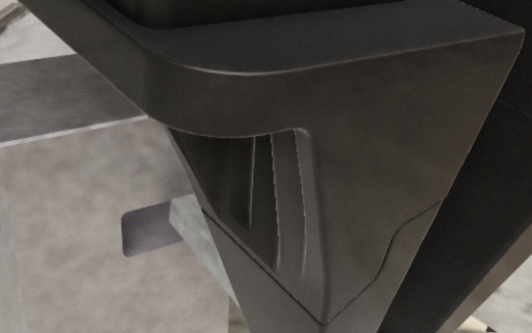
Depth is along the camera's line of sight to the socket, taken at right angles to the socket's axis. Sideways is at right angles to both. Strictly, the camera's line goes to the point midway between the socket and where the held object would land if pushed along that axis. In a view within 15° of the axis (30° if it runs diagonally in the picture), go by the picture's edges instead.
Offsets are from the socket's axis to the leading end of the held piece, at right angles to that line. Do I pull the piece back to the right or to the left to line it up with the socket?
left
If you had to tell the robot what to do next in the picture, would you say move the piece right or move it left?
I'd say move it left.
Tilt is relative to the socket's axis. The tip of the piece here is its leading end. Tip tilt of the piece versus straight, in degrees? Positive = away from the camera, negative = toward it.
-5°
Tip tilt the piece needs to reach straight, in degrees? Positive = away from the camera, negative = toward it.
+5°
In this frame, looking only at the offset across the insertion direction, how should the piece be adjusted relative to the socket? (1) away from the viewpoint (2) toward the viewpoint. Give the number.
1
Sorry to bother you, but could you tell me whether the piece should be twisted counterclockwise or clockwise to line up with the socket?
Counterclockwise
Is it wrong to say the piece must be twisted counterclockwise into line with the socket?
No
